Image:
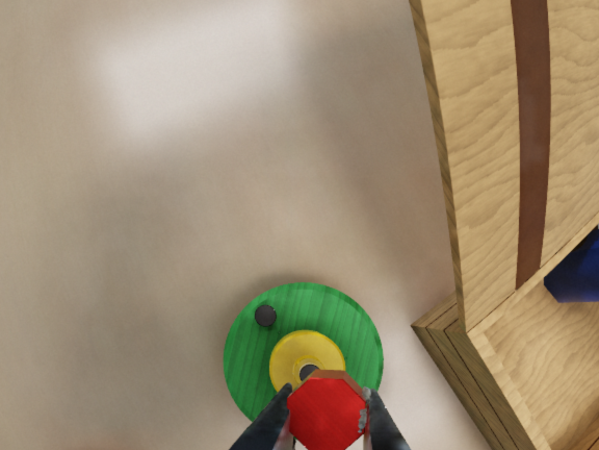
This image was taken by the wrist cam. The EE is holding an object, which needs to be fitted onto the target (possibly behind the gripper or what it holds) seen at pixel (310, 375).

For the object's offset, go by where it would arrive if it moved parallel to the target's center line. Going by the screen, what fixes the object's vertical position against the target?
Bring it higher

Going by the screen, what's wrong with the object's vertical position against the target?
It's low

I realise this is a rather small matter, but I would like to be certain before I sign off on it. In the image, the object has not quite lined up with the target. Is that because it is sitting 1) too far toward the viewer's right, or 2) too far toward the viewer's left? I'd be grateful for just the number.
1

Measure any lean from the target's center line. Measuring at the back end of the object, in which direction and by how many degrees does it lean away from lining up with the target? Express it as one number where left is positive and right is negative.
+12°
